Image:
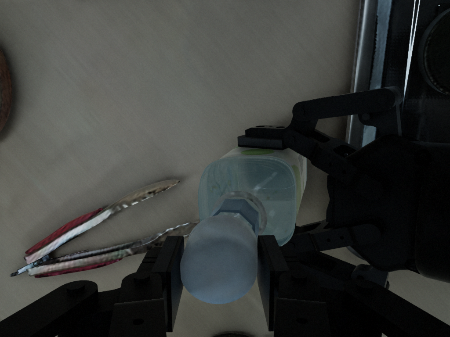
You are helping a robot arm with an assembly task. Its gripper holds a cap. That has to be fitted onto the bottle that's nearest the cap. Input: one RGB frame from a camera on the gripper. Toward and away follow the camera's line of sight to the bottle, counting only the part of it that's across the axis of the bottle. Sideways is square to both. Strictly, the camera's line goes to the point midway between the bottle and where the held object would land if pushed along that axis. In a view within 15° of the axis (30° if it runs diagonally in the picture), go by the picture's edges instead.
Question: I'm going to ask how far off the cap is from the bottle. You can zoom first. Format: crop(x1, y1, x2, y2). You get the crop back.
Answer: crop(140, 177, 300, 337)
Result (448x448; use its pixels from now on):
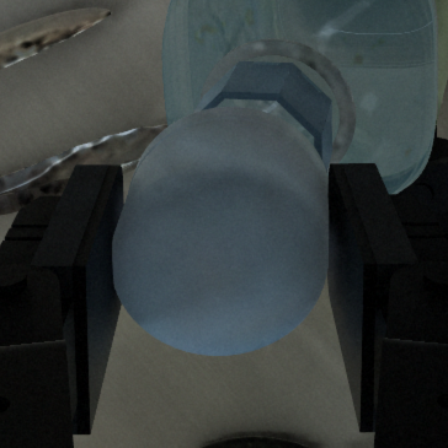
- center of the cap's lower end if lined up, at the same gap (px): (229, 214)

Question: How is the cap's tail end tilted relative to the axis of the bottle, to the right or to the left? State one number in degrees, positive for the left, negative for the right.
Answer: -12

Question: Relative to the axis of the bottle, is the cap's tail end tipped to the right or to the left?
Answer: right
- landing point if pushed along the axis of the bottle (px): (254, 141)
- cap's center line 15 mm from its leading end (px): (230, 247)
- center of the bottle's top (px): (253, 158)
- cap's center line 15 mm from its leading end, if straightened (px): (209, 242)
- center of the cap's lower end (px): (230, 196)
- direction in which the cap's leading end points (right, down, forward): [-0.01, -0.30, 0.96]
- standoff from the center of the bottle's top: 21.8 mm

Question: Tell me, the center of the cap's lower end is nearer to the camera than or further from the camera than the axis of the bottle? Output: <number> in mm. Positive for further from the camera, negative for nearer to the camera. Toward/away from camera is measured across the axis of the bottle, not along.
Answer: -3.1

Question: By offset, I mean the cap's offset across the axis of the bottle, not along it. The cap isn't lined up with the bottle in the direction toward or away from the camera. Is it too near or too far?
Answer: Too near
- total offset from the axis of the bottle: 3.3 mm
